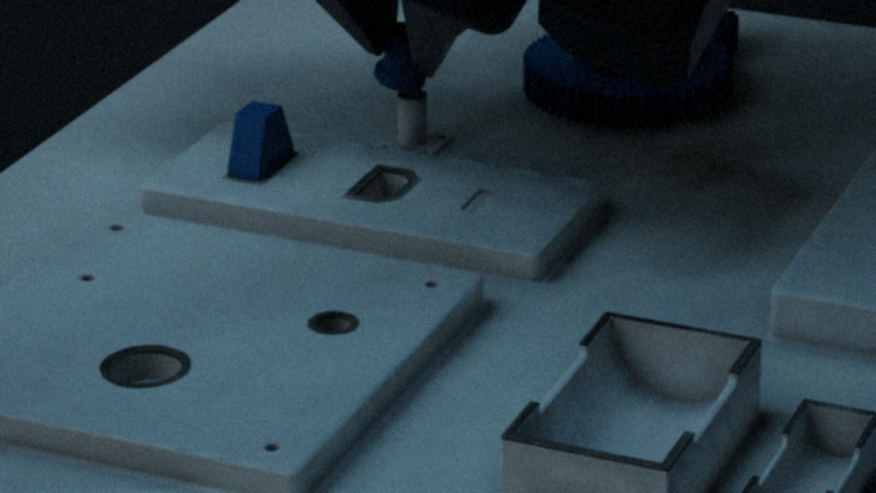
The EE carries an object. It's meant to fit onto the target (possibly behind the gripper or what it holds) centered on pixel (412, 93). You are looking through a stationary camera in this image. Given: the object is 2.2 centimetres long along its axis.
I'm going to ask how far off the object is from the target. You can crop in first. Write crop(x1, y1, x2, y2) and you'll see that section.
crop(340, 20, 460, 140)
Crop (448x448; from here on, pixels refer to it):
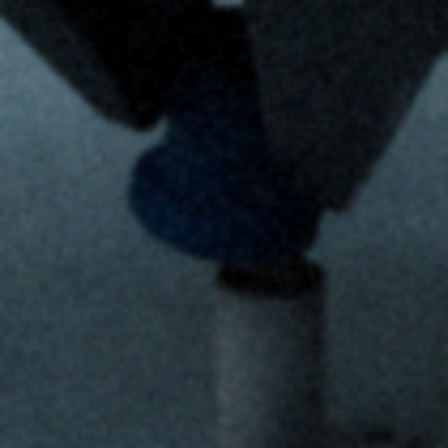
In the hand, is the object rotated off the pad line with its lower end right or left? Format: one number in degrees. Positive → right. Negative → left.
0
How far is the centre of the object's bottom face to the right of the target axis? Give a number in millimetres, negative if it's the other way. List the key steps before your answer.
Lower end at (221, 221), target at (270, 272)
Gap along the axis ≈ 3.7 mm
Pushed straight on, it lands at (221, 266)
Its miss has a component of 48.1 px left
Scale that way ≈ 13.16 px/mm
Offset = 48.1 / 13.16 = 3.7 mm
So: -3.7
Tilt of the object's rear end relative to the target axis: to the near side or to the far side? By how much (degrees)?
Near side, 6°
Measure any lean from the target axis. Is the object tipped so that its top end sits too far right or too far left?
right
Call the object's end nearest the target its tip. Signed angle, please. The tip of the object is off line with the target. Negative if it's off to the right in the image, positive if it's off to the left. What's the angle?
13°
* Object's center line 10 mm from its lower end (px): (248, 106)
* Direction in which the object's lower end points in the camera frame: [-0.21, 0.84, 0.51]
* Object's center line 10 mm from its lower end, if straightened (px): (218, 98)
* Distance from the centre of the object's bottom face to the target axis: 3.9 mm
